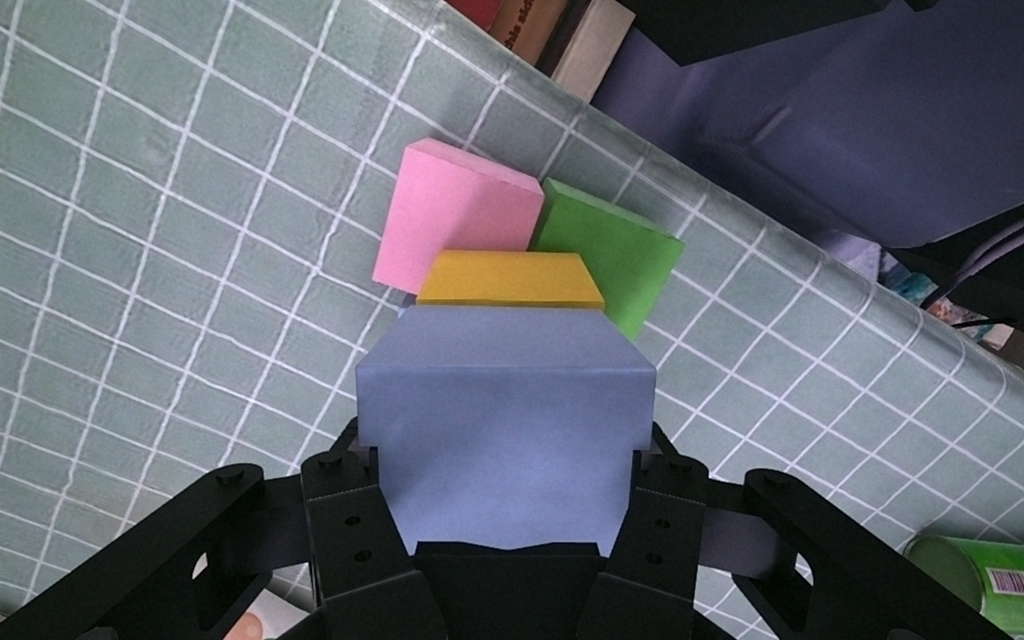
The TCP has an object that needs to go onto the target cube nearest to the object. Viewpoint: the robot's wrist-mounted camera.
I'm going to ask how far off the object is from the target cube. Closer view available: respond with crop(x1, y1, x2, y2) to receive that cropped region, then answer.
crop(240, 160, 720, 640)
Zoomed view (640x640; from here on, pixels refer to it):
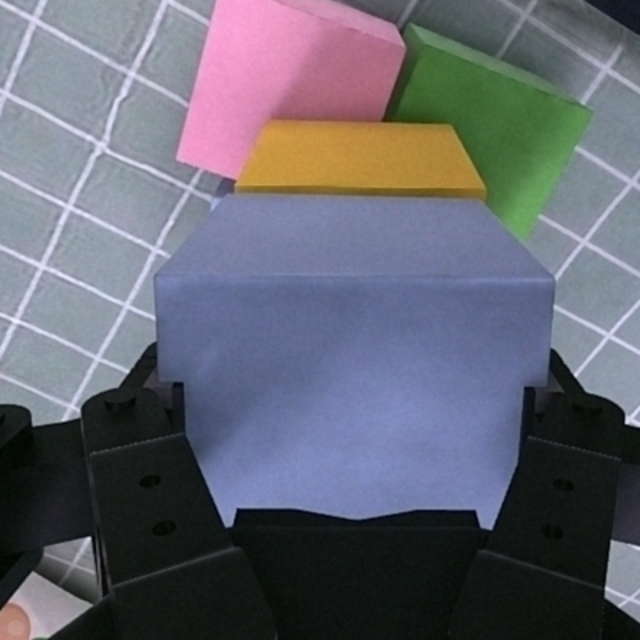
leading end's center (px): (352, 314)
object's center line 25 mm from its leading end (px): (352, 352)
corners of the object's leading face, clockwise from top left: (226, 191), (482, 197), (467, 426), (231, 422)
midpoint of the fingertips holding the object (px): (352, 359)
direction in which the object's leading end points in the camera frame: [-0.02, -0.23, 0.97]
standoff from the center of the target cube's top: 8.4 mm
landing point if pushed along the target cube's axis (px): (352, 299)
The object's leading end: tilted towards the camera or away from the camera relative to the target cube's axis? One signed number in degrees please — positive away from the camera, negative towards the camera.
9
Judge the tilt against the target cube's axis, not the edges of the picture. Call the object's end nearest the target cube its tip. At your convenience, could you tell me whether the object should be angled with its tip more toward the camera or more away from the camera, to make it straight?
Toward
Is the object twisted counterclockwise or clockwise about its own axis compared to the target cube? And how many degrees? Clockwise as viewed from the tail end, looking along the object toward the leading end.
0°
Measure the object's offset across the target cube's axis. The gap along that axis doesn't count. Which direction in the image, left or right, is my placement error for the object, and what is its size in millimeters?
Left, 1.7 mm
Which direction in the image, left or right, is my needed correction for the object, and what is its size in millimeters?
Right, 1.7 mm
